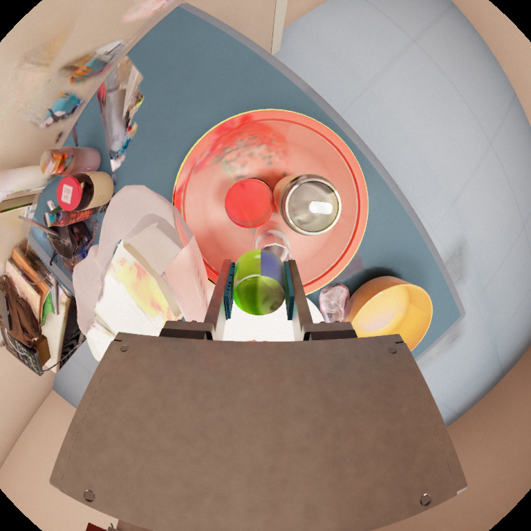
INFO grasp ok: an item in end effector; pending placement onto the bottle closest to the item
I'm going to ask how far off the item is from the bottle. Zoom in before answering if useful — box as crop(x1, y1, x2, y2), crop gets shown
crop(200, 220, 310, 330)
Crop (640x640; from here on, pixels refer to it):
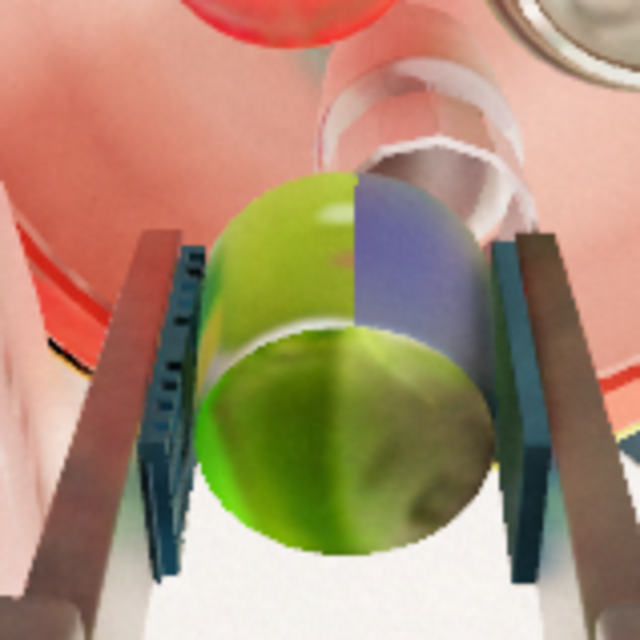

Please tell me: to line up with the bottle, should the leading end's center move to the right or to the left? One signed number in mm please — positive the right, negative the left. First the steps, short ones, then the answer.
Leading end at [347, 295], bottle at [431, 244]
Gap along the axis ≈ 21.6 mm
Pushed straight on, it lands at [348, 243]
Its miss has a component of 82.4 px to the left
Scale that way ≈ 6.47 px/mm
Offset = 82.4 / 6.47 = 12.7 mm
Final answer: 12.7

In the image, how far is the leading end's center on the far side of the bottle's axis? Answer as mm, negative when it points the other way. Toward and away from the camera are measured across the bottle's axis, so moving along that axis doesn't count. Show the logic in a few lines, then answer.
Leading end at [347, 295], bottle at [431, 244]
Gap along the axis ≈ 21.6 mm
Pushed straight on, it lands at [348, 243]
Its miss has a component of 5.6 px nearer to the camera
Scale that way ≈ 6.09 px/mm
Offset = 5.6 / 6.09 = 0.9 mm
Final answer: -0.9

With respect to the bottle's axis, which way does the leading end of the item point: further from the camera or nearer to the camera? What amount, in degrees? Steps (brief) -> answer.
If it were straight, the item would be seen about 22° from end-on
It's seen about 34° from end-on
Its back end leans 34 - 22 = 12° further from the camera, so its leading end points nearer to the camera
Final answer: Nearer, 12 degrees
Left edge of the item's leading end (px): [203, 302]
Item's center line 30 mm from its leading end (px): [345, 430]
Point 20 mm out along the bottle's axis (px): [437, 291]
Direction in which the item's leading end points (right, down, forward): [-0.01, -0.53, 0.85]
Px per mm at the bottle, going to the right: 6.5
